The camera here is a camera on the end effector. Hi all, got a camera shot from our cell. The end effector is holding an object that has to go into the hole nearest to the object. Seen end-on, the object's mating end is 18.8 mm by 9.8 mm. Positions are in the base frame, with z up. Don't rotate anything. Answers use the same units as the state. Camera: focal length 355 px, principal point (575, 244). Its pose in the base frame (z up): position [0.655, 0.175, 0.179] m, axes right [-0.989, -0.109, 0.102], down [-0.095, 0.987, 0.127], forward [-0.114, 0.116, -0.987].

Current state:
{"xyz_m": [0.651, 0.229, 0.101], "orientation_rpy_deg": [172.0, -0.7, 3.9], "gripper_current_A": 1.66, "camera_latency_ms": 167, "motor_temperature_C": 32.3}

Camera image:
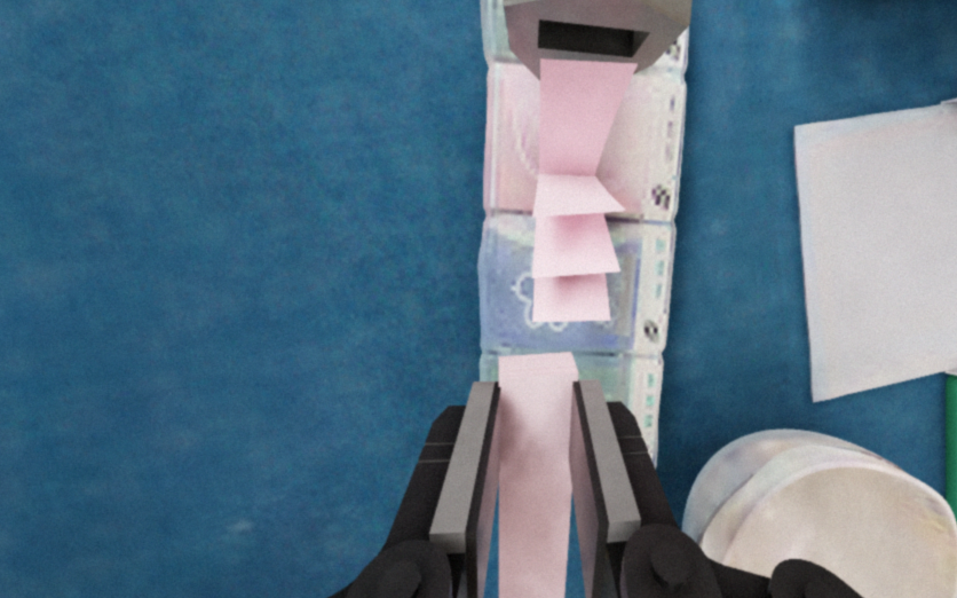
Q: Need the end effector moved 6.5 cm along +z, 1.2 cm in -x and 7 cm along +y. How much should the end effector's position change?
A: [-0.012, 0.070, 0.065]

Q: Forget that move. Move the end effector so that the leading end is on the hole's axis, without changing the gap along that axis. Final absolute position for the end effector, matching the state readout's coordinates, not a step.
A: [0.643, 0.228, 0.106]
